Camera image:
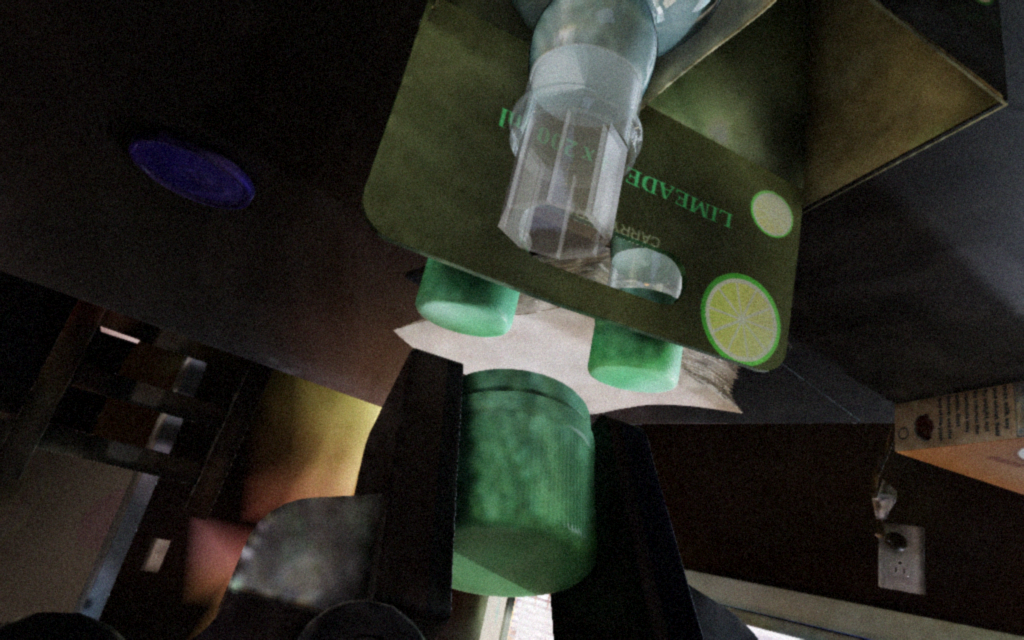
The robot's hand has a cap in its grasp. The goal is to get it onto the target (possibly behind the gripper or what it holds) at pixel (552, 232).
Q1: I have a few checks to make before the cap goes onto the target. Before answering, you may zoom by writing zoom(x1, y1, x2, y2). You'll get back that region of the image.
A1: zoom(230, 20, 850, 640)
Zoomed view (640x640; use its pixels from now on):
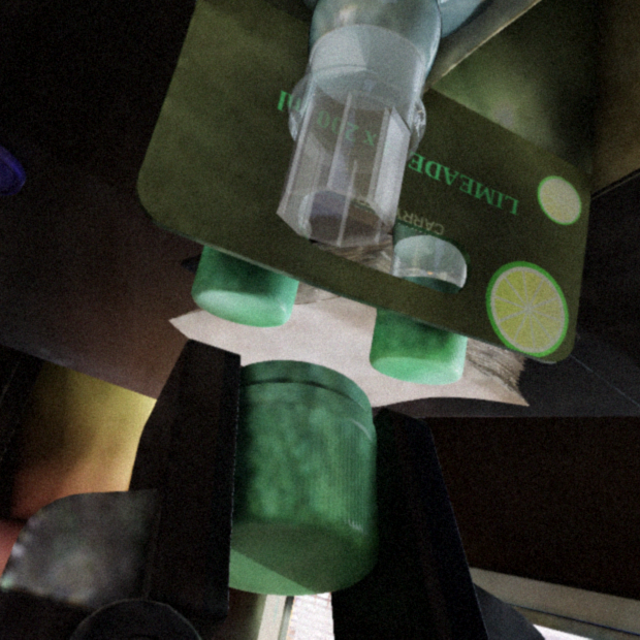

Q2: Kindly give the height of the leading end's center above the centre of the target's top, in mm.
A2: 34.6 mm

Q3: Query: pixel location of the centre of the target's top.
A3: (333, 219)

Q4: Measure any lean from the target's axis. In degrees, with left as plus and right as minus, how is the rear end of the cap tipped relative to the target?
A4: -7.3°

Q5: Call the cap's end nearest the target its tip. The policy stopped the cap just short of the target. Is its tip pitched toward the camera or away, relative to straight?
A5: Its tip is pitched away from the camera.

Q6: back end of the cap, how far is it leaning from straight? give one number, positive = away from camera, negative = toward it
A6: -24.1°

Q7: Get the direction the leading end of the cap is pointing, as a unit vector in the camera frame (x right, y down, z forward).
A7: [0.05, -0.72, 0.70]

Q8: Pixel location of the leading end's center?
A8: (288, 411)

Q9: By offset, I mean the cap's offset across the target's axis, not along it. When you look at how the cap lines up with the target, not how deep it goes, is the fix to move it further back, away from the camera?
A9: Yes

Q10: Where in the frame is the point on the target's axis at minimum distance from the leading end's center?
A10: (289, 414)

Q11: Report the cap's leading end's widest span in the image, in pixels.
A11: 166 px

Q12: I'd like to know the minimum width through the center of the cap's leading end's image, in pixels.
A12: 96 px

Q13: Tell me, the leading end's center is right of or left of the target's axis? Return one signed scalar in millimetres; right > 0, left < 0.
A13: -0.3

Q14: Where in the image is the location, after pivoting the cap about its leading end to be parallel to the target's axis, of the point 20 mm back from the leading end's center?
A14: (257, 551)
